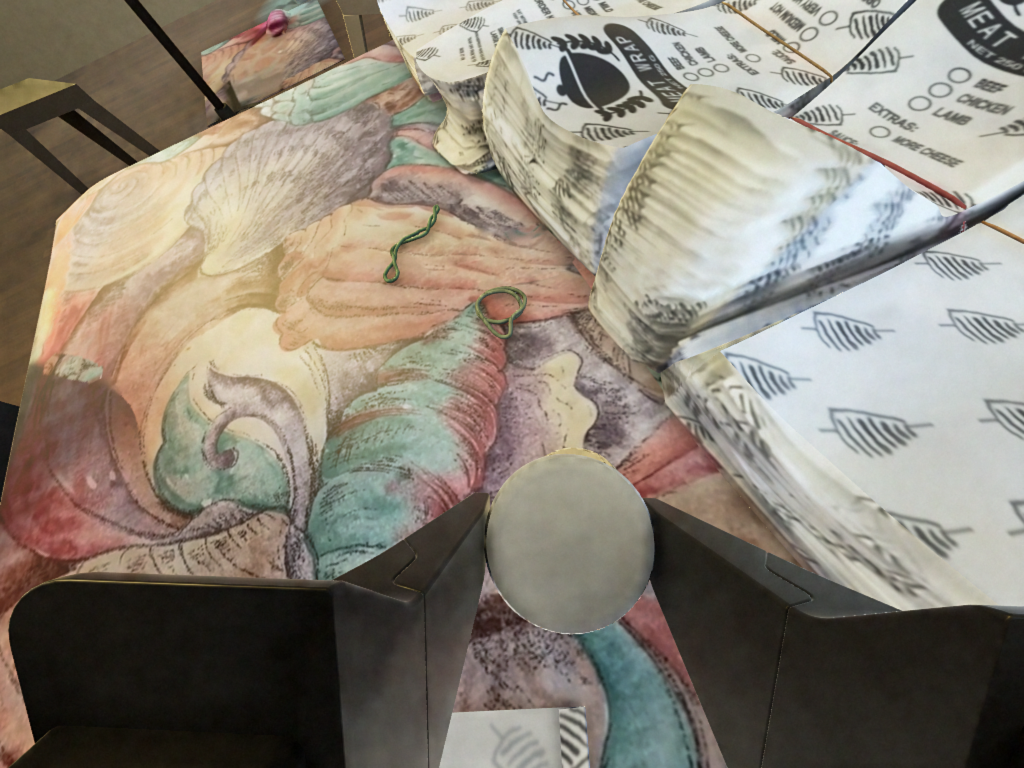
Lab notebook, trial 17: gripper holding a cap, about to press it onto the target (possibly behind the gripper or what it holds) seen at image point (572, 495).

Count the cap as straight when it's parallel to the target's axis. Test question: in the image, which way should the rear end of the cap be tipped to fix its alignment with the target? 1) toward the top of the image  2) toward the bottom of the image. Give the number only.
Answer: 1
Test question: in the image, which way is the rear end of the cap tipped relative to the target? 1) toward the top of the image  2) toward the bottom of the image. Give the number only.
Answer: 2
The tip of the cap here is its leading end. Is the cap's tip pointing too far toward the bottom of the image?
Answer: No
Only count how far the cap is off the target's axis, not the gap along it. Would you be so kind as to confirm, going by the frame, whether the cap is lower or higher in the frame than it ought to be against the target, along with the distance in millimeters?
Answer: Lower, 15.8 mm
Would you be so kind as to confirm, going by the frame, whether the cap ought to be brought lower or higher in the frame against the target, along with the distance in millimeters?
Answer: Higher, 15.8 mm
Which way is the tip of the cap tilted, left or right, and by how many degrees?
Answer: Left, 10 degrees
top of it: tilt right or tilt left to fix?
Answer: left
